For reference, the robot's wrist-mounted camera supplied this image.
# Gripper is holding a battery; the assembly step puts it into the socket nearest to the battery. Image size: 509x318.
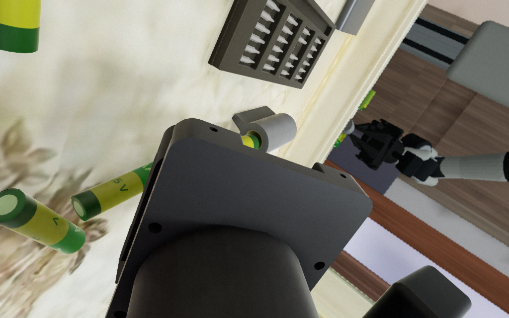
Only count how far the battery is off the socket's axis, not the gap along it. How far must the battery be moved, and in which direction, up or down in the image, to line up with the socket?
1.5 mm up
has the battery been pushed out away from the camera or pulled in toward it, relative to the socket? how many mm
pulled in toward the camera, 1.8 mm
